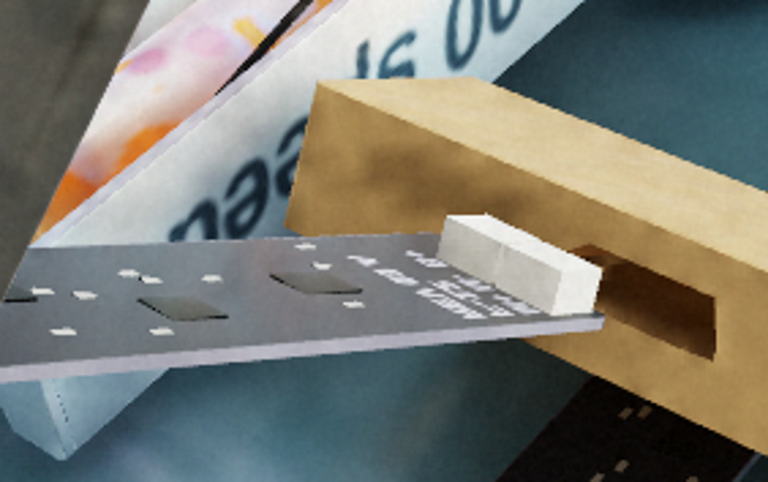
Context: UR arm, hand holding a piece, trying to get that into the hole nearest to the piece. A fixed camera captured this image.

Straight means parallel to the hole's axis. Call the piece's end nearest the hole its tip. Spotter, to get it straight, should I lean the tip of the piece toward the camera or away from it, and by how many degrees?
Away from the camera, 4°
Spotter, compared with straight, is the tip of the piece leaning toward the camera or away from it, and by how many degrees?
Toward the camera, 4°
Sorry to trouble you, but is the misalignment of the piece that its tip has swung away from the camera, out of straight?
No
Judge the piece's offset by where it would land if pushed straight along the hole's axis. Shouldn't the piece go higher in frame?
No
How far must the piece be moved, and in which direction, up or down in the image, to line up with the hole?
3.8 mm down
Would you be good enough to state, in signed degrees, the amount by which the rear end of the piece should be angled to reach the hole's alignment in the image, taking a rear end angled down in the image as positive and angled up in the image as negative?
+3°
